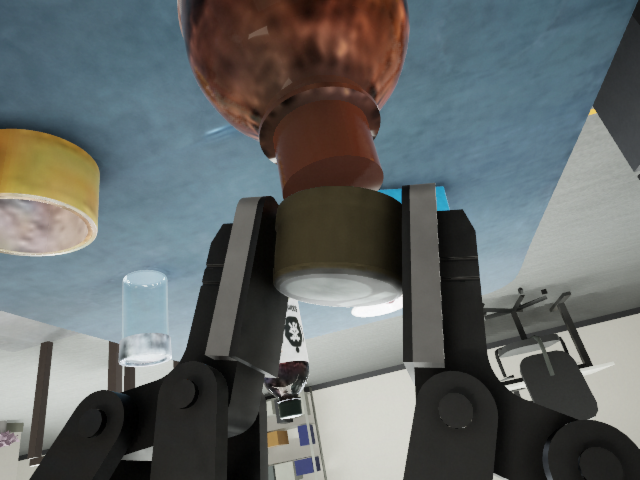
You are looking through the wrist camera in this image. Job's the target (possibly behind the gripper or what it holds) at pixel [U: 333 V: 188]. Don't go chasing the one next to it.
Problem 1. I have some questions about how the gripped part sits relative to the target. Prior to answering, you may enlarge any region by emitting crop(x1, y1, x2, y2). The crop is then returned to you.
crop(220, 130, 410, 320)
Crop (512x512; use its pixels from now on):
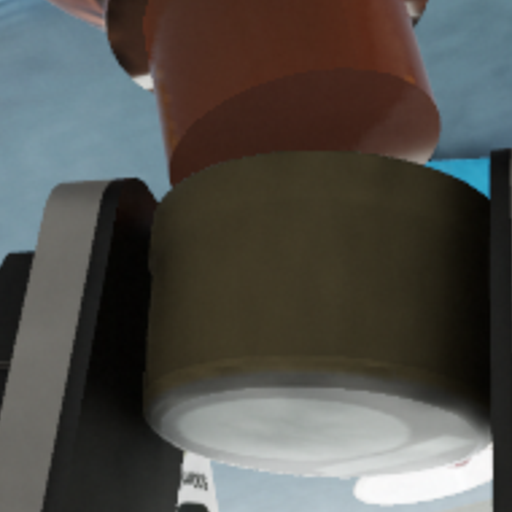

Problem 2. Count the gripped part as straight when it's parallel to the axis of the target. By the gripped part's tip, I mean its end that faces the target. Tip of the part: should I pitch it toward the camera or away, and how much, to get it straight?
Away, 2°

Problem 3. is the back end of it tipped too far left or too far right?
left

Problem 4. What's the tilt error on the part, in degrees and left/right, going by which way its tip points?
15° right
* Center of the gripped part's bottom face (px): [329, 236]
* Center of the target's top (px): [305, 157]
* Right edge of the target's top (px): [442, 123]
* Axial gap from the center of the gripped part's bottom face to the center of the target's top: 8.5 mm
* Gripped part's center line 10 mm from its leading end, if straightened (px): [354, 339]
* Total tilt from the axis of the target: 15°
